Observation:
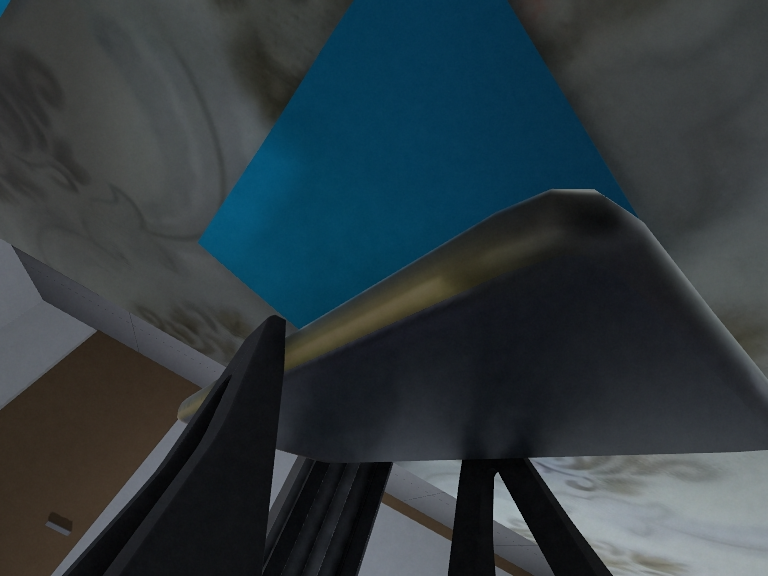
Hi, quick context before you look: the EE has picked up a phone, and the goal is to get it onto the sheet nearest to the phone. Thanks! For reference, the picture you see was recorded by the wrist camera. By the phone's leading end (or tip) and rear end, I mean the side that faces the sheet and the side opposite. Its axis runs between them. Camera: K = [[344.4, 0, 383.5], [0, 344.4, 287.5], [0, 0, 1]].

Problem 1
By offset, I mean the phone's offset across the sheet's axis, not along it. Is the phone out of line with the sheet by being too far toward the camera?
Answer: No
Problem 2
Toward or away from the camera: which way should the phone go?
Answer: Toward the camera
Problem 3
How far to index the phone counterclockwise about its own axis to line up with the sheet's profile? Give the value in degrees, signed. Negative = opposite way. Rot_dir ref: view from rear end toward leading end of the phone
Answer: -1
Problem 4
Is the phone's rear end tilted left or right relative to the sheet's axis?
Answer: Right
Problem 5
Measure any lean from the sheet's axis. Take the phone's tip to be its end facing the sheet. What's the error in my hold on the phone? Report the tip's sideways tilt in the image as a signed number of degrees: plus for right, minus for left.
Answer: -14°
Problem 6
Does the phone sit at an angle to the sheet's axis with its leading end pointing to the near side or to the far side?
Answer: Near side
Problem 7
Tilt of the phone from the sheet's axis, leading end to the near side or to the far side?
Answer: Near side
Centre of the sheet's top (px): (371, 253)
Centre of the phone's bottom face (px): (378, 400)
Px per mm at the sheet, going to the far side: 2.0
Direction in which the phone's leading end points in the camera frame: [0.14, -0.80, 0.58]
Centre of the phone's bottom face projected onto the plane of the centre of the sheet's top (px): (416, 305)
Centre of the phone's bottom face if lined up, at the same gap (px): (316, 343)
